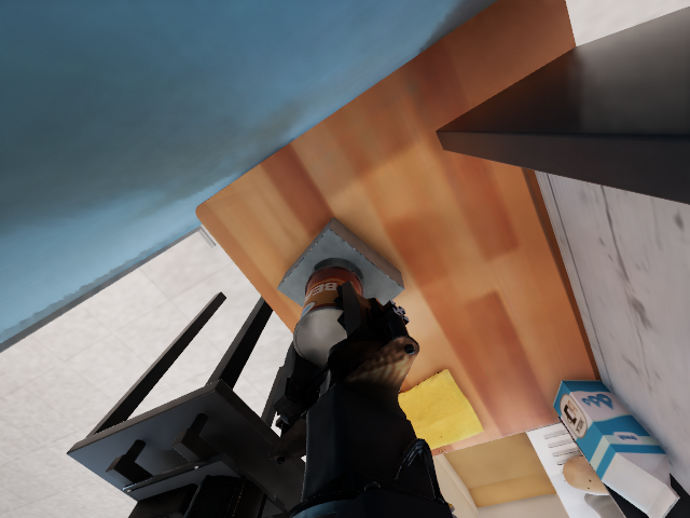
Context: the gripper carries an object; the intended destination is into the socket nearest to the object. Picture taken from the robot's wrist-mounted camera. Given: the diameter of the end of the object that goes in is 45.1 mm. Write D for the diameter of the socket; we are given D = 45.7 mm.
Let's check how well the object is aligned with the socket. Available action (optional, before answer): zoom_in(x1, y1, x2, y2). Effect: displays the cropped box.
zoom_in(260, 240, 420, 400)
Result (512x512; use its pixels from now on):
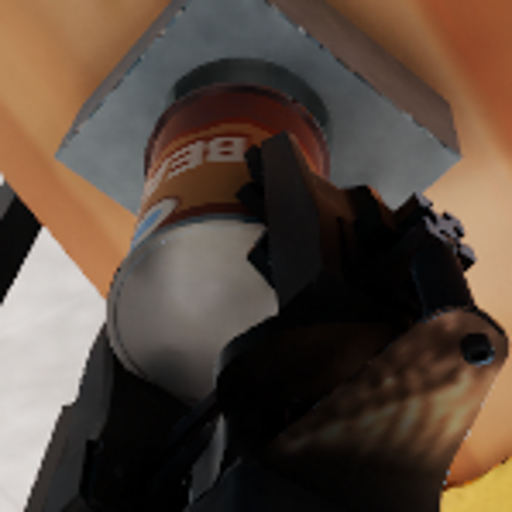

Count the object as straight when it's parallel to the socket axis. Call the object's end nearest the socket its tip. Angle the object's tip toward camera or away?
toward

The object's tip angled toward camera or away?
away

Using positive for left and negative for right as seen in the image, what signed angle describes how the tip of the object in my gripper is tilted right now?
4°

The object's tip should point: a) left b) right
b

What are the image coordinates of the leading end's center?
(237, 165)

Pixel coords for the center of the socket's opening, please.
(244, 137)

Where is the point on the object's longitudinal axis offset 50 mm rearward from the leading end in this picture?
(228, 296)

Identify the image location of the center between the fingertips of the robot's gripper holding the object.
(227, 260)

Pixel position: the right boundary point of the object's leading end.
(327, 180)

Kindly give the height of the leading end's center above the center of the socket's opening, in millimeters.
13 mm

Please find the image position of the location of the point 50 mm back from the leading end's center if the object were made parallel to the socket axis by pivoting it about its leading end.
(209, 300)

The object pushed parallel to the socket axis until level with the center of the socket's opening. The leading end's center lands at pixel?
(242, 138)
